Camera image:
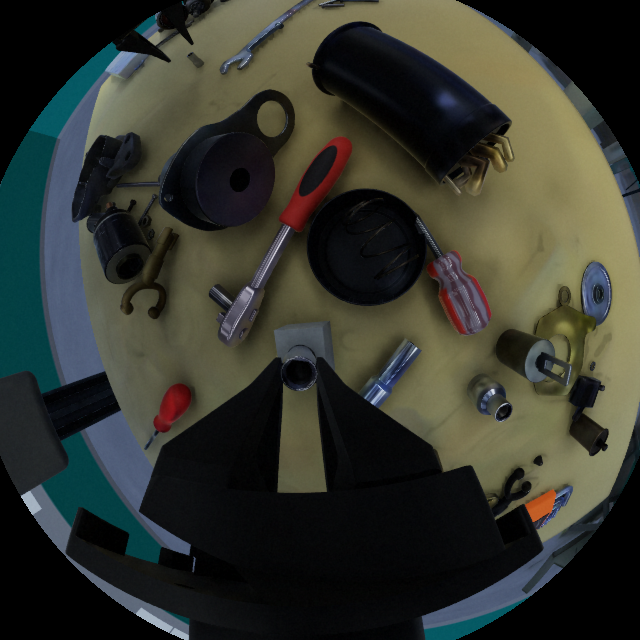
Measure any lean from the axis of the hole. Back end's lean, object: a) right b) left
a

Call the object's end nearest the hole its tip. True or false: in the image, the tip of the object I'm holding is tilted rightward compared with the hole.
False

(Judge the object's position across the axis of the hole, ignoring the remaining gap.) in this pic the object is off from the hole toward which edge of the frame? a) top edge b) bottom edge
a

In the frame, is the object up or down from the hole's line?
It's up from the line in the frame.
